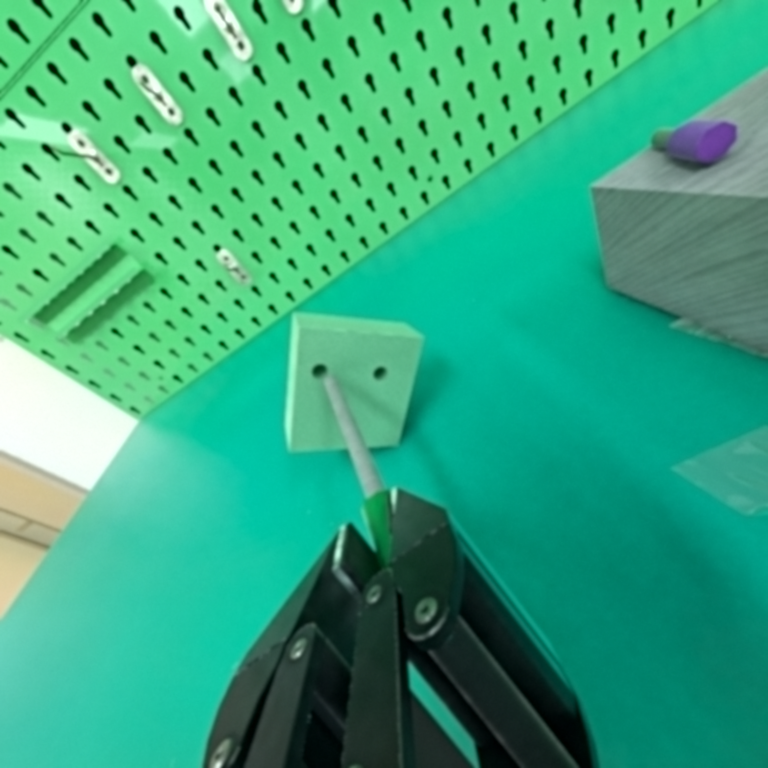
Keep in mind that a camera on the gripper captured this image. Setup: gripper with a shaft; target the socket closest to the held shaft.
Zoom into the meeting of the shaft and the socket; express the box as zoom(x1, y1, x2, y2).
zoom(250, 330, 350, 430)
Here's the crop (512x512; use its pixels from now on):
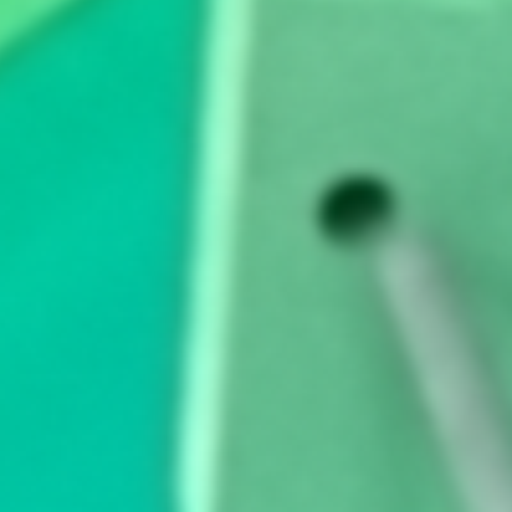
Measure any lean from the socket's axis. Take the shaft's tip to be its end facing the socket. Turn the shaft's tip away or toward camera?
away
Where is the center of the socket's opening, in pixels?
(358, 213)
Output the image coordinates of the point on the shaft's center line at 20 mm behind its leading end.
(445, 340)
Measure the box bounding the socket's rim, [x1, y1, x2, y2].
[314, 173, 401, 252]
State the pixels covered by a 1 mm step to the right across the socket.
8.1
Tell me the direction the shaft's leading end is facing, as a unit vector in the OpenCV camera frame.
[-0.34, -0.52, 0.78]
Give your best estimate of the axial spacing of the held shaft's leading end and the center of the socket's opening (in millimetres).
11.8
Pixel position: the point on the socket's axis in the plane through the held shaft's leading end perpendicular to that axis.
(375, 252)
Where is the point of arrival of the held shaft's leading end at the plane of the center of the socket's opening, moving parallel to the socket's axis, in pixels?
(389, 208)
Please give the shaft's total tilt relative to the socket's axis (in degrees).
6
